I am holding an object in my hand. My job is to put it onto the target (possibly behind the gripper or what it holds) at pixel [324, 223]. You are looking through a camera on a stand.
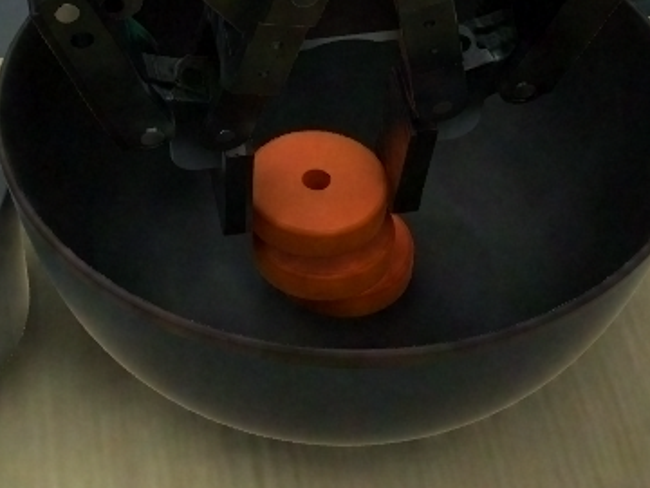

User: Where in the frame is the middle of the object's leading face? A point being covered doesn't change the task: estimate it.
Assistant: [314, 206]
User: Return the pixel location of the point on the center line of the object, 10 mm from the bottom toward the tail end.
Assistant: [316, 180]
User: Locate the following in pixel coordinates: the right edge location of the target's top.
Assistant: [395, 226]
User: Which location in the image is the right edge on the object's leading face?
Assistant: [385, 211]
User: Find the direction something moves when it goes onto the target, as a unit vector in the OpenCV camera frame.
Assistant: [-0.01, 0.68, 0.73]
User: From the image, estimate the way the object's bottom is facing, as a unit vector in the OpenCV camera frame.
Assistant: [-0.03, 0.63, 0.78]
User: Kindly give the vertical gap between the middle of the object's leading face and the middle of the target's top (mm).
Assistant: 4
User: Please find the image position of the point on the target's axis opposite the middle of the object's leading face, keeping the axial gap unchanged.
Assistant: [324, 213]
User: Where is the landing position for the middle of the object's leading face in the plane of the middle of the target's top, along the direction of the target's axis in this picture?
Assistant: [313, 217]
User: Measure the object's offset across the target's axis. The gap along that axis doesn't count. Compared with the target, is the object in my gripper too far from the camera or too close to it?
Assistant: It's too far from the camera.
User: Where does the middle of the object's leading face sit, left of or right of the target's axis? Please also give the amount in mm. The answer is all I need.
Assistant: 3 mm left
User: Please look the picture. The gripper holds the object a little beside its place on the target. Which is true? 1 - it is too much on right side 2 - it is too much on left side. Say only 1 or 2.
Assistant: 2
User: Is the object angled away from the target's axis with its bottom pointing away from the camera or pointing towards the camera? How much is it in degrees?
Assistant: 4 deg away
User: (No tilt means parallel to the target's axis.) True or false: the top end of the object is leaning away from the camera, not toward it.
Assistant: False
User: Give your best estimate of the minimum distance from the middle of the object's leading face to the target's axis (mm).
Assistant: 4
